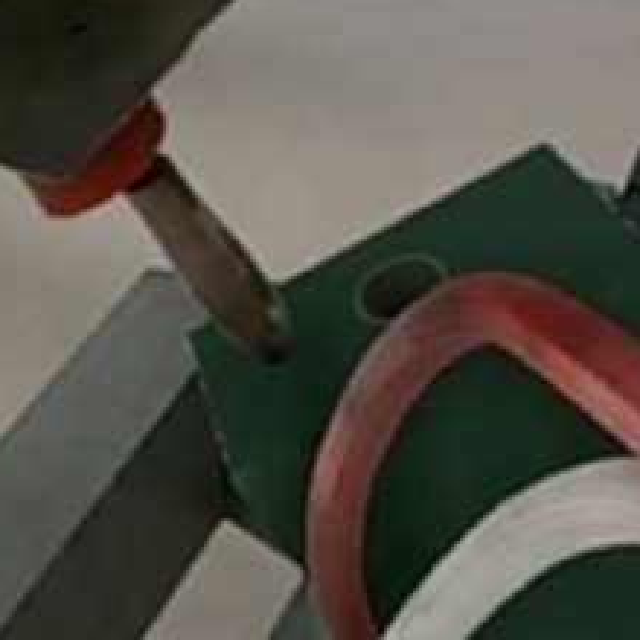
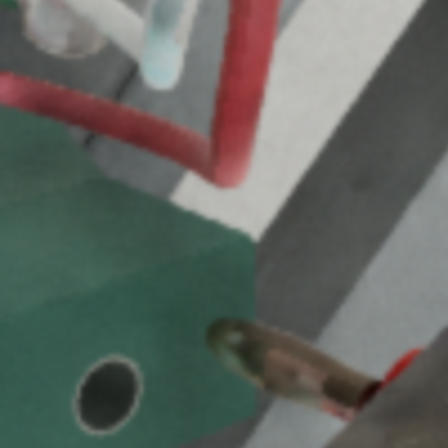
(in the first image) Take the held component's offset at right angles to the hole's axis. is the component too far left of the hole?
yes

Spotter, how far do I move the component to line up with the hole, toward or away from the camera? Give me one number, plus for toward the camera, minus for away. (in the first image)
-2.2 mm

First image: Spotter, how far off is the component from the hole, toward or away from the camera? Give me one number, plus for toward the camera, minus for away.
+2.2 mm
